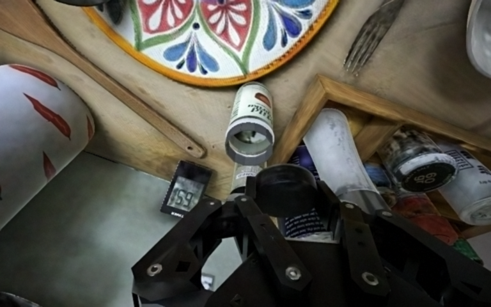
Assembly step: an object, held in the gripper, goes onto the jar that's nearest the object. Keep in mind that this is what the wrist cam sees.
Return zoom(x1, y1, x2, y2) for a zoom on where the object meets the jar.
zoom(180, 87, 400, 307)
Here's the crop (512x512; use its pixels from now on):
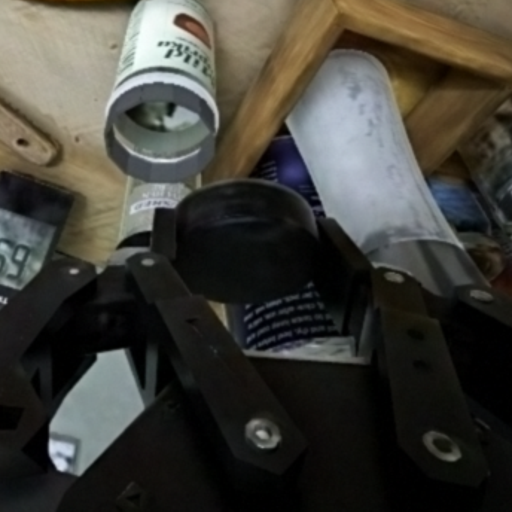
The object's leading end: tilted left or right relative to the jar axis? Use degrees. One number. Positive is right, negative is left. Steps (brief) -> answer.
Leading end at (240, 228)
10 mm back along its center line: (242, 251)
If it were straight, that would be at (242, 251)
The difference has a component of 0.4 px right
At about 2.96 px/mm, that's 0.4 / 2.96 = 0.1 mm
Its rear end leans asin(0.1 / 10) = 1° that way, so its leading end points left
Answer: -1
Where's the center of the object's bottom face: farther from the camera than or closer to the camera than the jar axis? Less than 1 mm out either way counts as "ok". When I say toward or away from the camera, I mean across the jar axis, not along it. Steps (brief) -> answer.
Leading end at (240, 228), jar at (159, 144)
Gap along the axis ≈ 33.4 mm
Pushed straight on, it lands at (234, 165)
Its miss has a component of 20.6 px farther from the camera
Scale that way ≈ 1.84 px/mm
Offset = 20.6 / 1.84 = 11.2 mm
Answer: Farther
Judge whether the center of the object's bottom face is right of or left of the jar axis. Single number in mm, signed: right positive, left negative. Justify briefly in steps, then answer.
Leading end at (240, 228), jar at (159, 144)
Gap along the axis ≈ 33.4 mm
Pushed straight on, it lands at (234, 165)
Its miss has a component of 74.6 px right
Scale that way ≈ 2.47 px/mm
Offset = 74.6 / 2.47 = 30.2 mm
Answer: 30.2
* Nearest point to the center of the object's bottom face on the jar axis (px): (154, 206)
